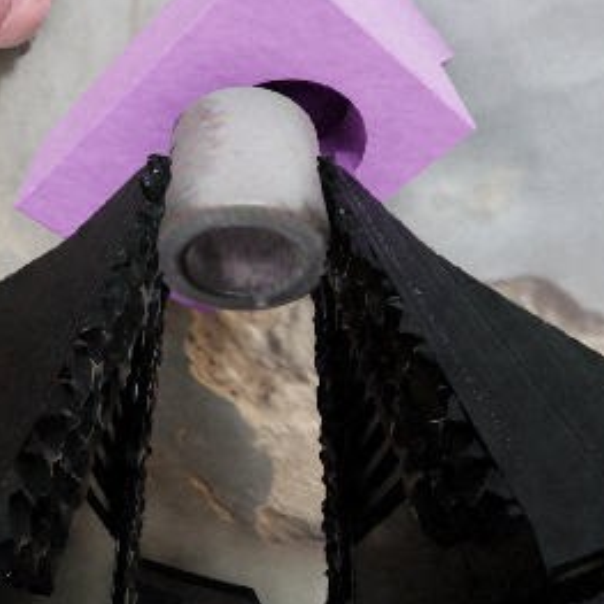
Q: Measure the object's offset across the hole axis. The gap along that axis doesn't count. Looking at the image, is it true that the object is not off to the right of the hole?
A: Yes
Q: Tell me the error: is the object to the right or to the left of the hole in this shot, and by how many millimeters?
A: To the left, 8 millimeters
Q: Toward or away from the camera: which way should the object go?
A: Away from the camera
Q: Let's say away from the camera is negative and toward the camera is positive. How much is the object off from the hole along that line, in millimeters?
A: +2 mm
